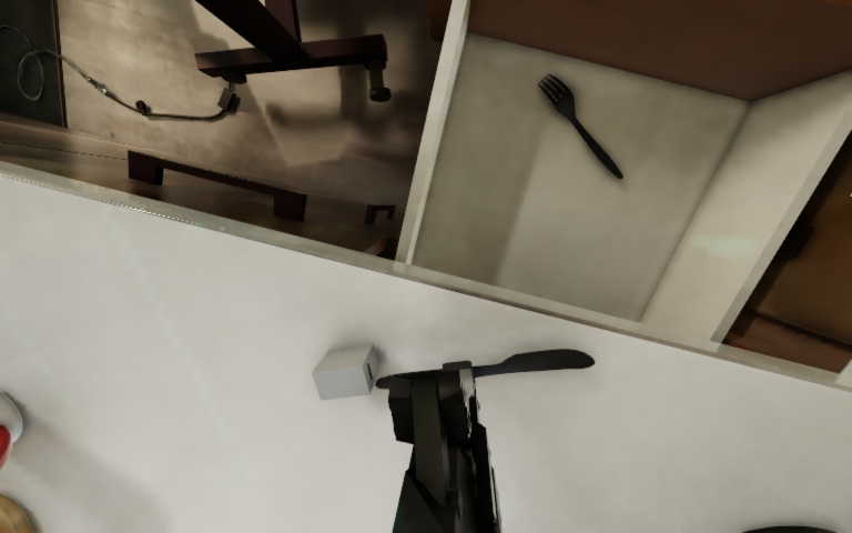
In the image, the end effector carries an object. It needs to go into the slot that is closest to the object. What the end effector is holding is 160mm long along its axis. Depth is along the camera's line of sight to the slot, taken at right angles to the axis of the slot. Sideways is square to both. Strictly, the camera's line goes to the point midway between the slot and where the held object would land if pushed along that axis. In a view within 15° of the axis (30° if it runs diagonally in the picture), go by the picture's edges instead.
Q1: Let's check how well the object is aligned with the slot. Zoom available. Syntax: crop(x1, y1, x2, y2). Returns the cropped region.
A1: crop(310, 320, 430, 440)
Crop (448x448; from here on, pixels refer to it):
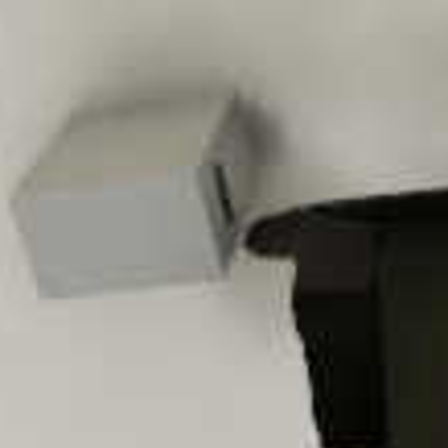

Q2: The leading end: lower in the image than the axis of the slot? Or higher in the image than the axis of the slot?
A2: Lower

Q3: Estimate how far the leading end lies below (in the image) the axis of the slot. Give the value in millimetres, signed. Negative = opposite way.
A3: 9.3

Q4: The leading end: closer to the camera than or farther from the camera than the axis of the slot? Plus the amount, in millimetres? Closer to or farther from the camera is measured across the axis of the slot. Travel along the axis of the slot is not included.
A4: Hard to tell from this view: somewhere between 0.0 mm and 11.0 mm farther. A closer look or another angle would help.

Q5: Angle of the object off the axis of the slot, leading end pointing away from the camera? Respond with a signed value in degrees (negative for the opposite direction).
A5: 0
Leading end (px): (244, 241)
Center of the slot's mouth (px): (223, 194)
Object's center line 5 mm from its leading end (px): (268, 237)
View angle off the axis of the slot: 70 degrees
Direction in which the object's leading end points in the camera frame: [-0.98, 0.17, 0.10]
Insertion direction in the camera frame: [-0.98, 0.16, 0.10]
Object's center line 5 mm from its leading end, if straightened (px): (268, 238)
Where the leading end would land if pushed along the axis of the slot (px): (232, 242)
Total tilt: 1 degree
